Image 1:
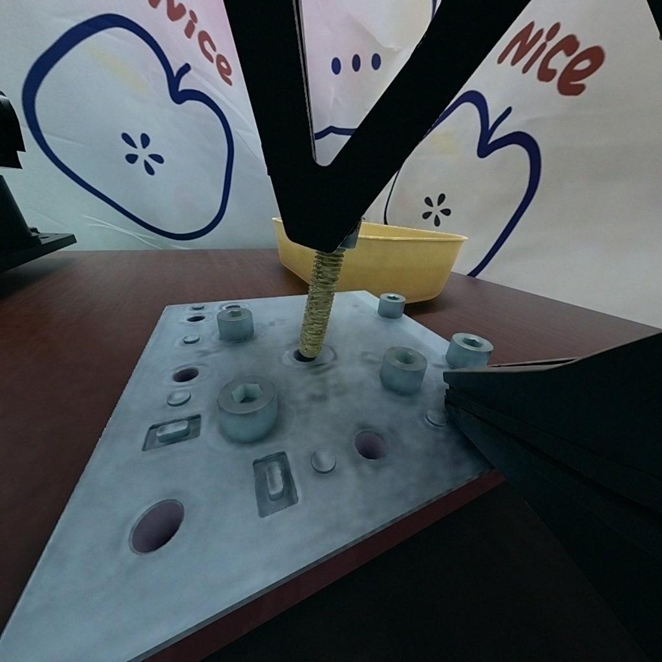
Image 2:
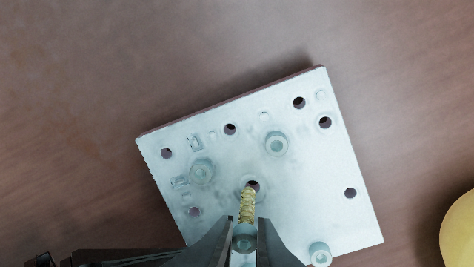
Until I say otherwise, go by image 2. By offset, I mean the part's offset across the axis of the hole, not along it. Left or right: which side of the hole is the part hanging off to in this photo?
left
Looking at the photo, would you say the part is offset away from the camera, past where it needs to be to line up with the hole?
Yes
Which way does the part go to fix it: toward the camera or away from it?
Toward the camera, 2 mm.
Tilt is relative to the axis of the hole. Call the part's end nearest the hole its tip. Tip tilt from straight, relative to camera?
9° toward the camera.
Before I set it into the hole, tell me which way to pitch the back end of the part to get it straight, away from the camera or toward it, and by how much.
Toward the camera by 9°
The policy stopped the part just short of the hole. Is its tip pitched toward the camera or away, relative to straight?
Its tip is pitched toward the camera.
